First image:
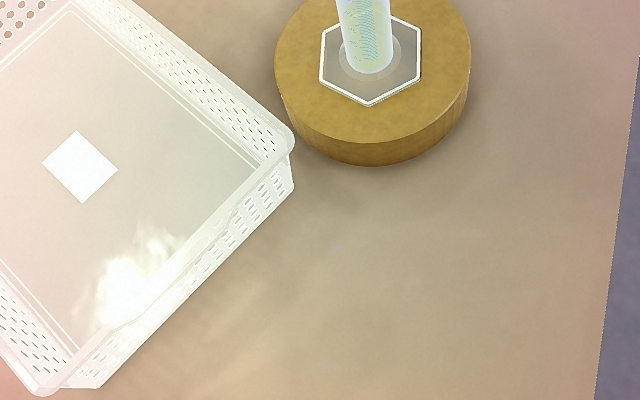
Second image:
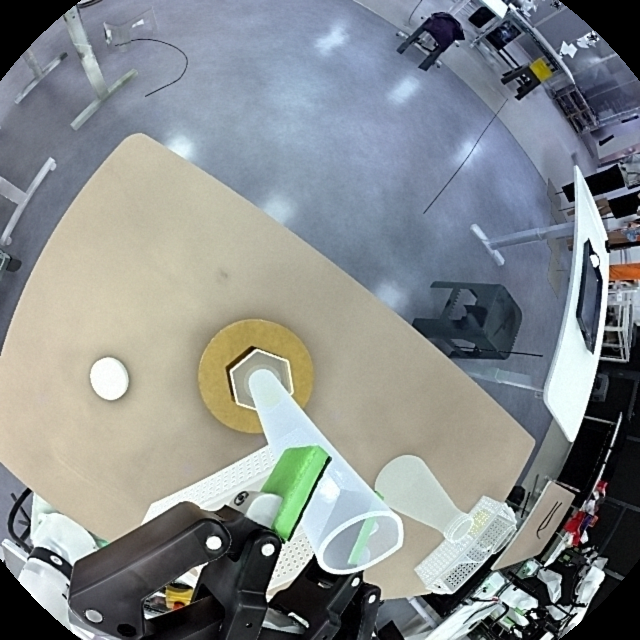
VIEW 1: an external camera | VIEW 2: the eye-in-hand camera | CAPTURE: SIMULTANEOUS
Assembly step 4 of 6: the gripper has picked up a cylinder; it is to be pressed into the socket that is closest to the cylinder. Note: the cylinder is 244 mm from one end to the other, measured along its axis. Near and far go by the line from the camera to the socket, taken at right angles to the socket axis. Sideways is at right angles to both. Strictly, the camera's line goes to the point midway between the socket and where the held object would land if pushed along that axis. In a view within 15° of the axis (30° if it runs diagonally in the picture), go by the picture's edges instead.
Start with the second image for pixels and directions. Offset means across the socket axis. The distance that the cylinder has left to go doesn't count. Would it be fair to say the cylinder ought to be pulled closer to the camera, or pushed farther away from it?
pulled
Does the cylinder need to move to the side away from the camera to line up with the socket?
No
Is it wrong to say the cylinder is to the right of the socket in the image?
No
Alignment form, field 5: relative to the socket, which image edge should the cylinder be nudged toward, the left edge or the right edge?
Left edge
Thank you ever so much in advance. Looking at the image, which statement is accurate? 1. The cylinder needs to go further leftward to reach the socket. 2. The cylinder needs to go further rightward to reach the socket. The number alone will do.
1
